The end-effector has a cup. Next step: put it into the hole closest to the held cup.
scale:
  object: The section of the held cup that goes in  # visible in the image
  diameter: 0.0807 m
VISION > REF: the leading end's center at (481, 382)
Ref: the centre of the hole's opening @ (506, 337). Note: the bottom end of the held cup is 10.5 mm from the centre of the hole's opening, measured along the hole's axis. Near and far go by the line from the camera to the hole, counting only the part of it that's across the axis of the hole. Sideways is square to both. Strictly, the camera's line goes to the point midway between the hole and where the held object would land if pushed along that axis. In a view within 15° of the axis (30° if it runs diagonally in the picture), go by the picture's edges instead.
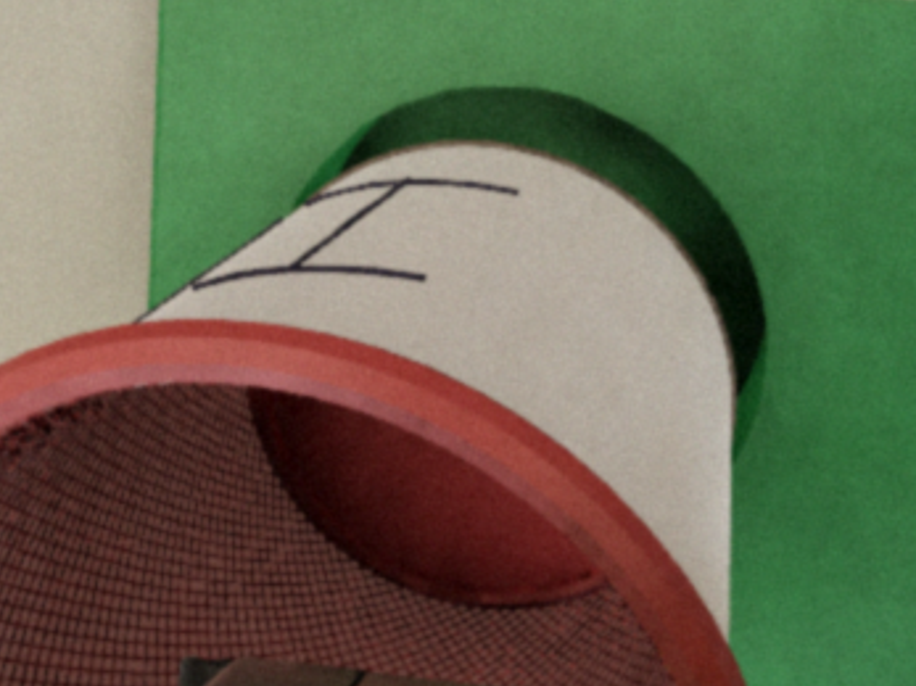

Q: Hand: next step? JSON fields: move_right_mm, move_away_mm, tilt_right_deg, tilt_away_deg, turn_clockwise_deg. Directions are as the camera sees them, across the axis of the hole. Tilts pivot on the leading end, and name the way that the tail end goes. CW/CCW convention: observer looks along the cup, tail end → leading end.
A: {"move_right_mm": 0.2, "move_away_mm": -4.1, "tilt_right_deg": 0, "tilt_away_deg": 0, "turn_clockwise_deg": 0}
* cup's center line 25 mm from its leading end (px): (444, 451)
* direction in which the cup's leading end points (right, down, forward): [0.20, -0.25, 0.95]
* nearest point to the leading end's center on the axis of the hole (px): (493, 361)
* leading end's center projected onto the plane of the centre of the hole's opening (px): (494, 357)
